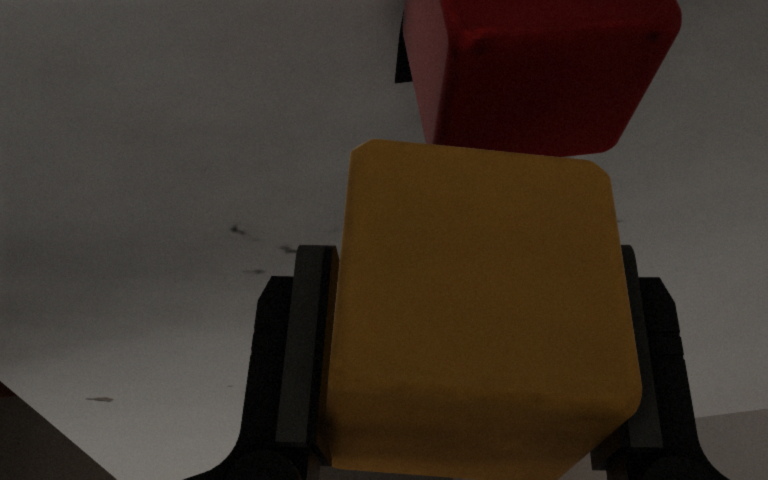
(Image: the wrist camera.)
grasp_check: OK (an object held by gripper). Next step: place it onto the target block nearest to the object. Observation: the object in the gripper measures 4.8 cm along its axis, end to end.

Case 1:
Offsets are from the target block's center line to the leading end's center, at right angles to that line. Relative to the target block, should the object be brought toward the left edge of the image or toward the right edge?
It should be brought toward the right edge.
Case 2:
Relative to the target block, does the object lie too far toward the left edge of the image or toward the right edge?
It lies too far toward the left edge.
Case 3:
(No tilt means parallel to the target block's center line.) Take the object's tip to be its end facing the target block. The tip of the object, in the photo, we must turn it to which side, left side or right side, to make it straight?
left
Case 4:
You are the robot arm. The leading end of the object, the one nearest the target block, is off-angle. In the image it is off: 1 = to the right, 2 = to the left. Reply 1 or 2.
1
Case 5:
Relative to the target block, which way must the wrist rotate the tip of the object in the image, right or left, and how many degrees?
Left, 9.0 degrees
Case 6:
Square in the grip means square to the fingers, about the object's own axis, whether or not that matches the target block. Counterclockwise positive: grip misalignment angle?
-8.2°
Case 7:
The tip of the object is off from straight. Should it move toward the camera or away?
toward
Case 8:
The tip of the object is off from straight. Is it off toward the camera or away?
away
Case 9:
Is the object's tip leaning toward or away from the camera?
It's leaning away from the camera.
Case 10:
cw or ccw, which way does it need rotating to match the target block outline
ccw
